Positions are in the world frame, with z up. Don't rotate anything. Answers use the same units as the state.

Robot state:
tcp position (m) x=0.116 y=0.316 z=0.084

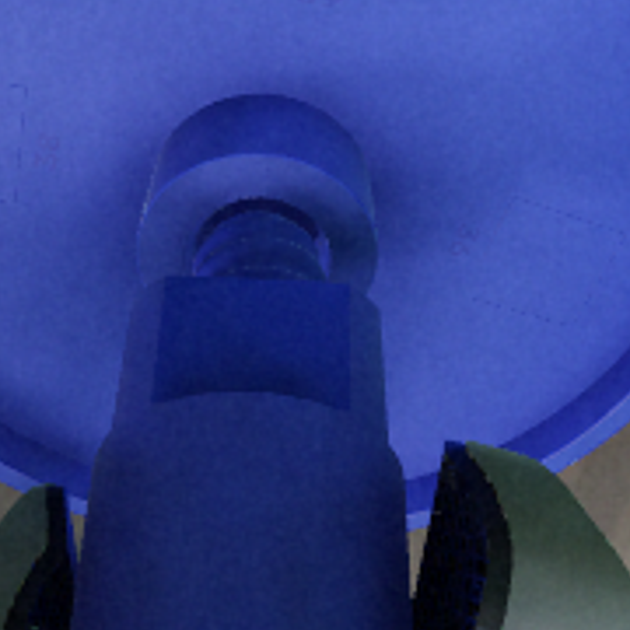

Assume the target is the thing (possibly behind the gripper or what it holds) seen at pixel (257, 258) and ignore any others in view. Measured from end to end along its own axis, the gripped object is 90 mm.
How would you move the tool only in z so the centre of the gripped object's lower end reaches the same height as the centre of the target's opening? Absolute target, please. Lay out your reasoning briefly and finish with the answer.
Now at x=0.116 y=0.316 z=0.084
Move by x=0.000 y=0.000 z=-0.005
x: 0.116 + 0.000 = 0.116
y: 0.316 + 0.000 = 0.316
z: 0.084 - 0.005 = 0.079
So: x=0.116 y=0.316 z=0.079
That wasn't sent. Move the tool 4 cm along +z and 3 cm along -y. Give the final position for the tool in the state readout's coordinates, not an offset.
x=0.116 y=0.286 z=0.124
